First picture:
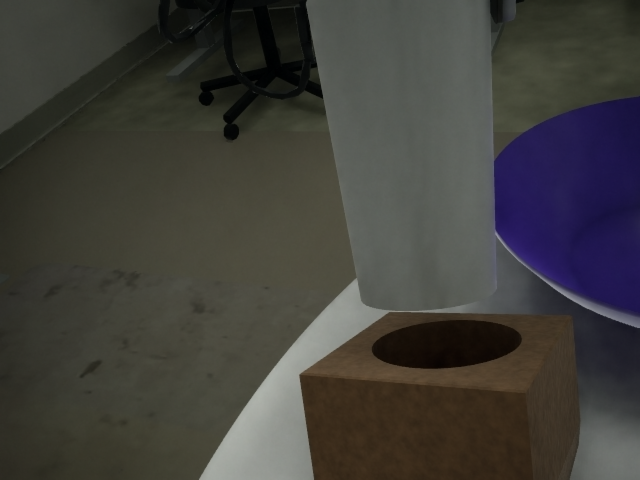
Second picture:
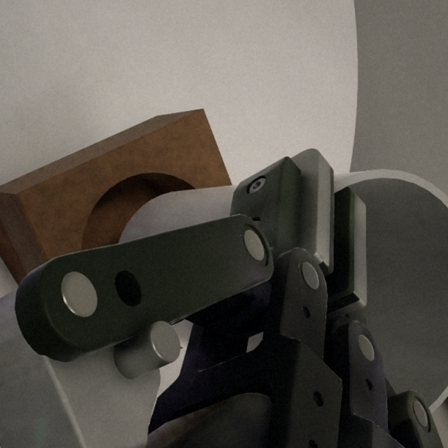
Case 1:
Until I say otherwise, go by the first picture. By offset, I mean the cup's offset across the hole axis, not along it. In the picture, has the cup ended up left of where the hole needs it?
Yes

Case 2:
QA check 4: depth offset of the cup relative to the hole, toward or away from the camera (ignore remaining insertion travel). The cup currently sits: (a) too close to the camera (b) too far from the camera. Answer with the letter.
b
